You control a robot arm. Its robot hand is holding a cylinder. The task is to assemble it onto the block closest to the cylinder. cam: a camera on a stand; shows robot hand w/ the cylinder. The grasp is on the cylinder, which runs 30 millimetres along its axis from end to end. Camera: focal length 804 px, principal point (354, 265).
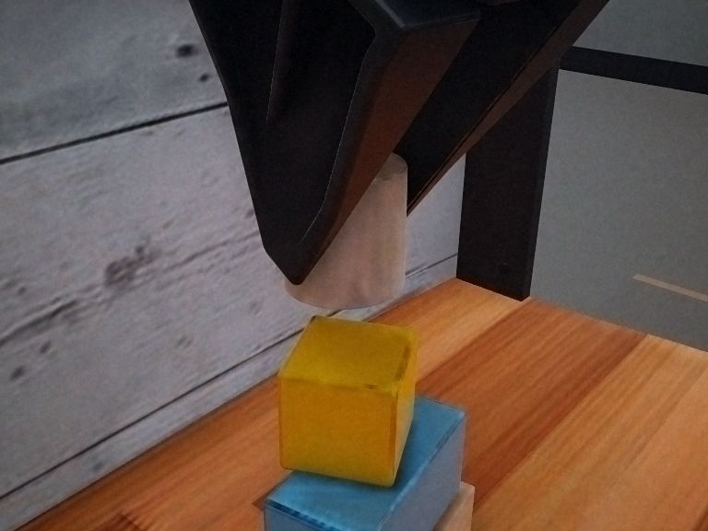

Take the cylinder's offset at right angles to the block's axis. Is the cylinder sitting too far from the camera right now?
Yes

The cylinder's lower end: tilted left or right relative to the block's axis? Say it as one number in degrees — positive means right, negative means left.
1

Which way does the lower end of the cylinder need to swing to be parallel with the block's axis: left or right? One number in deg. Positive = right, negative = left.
-1

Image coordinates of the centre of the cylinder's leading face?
(344, 283)

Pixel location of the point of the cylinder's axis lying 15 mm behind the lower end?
(343, 225)

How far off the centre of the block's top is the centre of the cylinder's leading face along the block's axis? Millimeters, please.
17.7 mm

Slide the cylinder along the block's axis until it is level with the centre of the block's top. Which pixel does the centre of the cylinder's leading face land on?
(343, 346)
